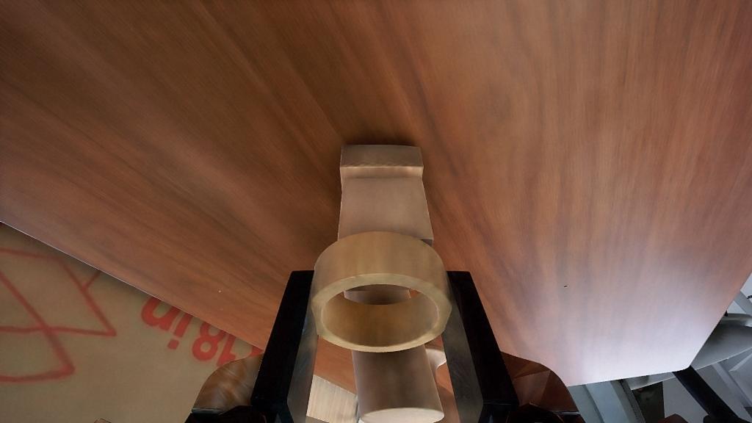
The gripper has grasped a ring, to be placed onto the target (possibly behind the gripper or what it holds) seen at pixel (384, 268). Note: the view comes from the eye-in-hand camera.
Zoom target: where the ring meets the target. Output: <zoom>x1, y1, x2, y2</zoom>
<zoom>210, 130, 430, 350</zoom>
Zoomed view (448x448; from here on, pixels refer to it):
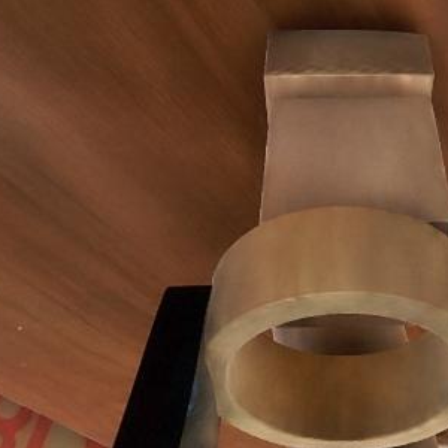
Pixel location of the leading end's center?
[343, 295]
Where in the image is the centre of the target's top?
[355, 281]
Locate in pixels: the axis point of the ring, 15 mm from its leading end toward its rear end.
[345, 384]
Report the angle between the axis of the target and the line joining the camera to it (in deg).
56°
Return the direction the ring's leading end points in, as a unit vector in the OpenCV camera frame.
[-0.01, -0.66, 0.76]
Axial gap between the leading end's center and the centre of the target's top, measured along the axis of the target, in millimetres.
2.5 mm
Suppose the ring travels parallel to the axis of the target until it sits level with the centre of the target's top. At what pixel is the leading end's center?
[343, 282]
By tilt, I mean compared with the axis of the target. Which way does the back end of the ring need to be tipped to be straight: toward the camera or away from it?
The back end needs to be tipped away from the camera.
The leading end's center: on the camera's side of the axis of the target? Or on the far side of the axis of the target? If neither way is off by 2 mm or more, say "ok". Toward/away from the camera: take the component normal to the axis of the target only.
ok
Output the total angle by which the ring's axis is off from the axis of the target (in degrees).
4°
